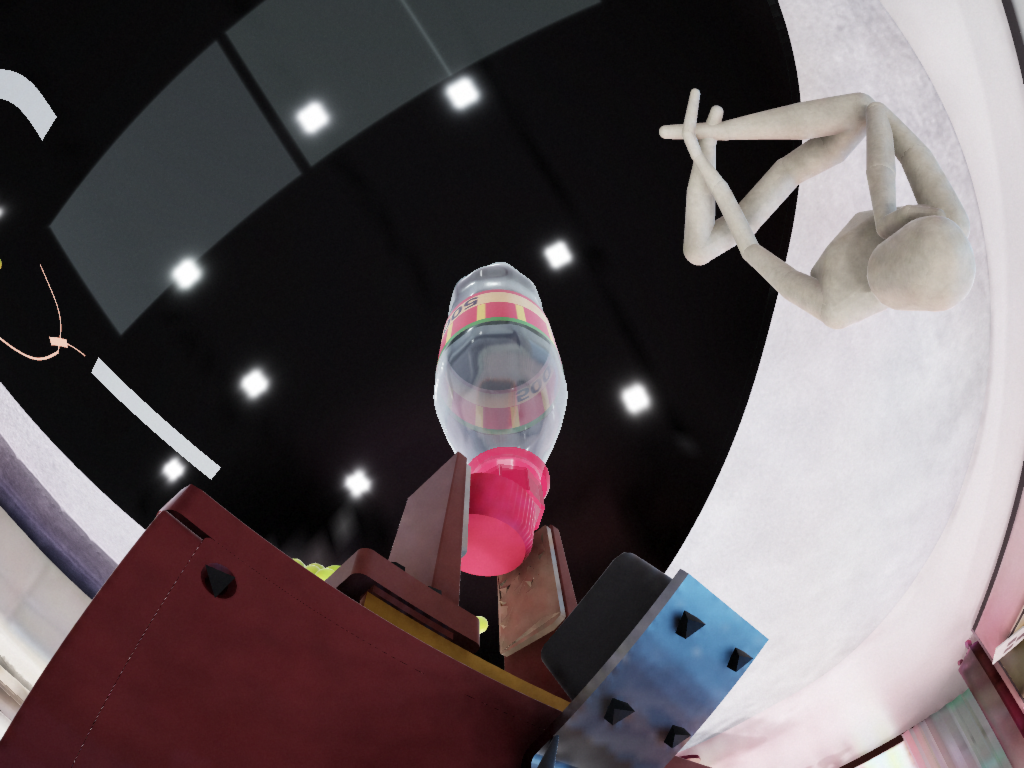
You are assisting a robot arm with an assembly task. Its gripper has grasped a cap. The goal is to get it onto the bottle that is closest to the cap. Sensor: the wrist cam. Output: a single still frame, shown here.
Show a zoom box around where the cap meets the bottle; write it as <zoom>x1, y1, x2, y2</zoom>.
<zoom>370, 400, 560, 590</zoom>
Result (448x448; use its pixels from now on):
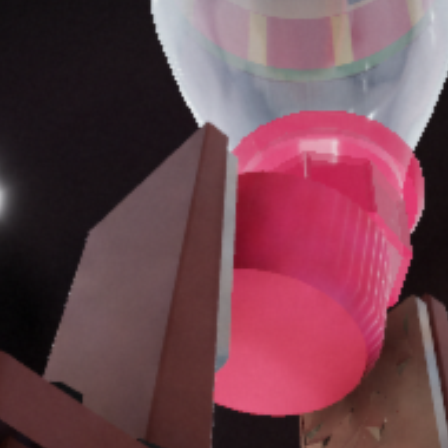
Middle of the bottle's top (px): [325, 270]
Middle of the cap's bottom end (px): [277, 258]
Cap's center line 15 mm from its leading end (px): [258, 340]
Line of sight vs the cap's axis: 45°
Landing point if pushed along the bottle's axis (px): [276, 221]

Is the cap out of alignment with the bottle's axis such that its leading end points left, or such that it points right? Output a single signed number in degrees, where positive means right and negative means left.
10

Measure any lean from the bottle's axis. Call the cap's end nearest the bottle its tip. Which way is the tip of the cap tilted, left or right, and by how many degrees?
Right, 10 degrees

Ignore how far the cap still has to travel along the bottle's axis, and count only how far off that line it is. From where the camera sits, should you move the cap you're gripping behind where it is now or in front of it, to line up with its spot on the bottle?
Behind

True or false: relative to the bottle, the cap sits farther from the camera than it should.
False
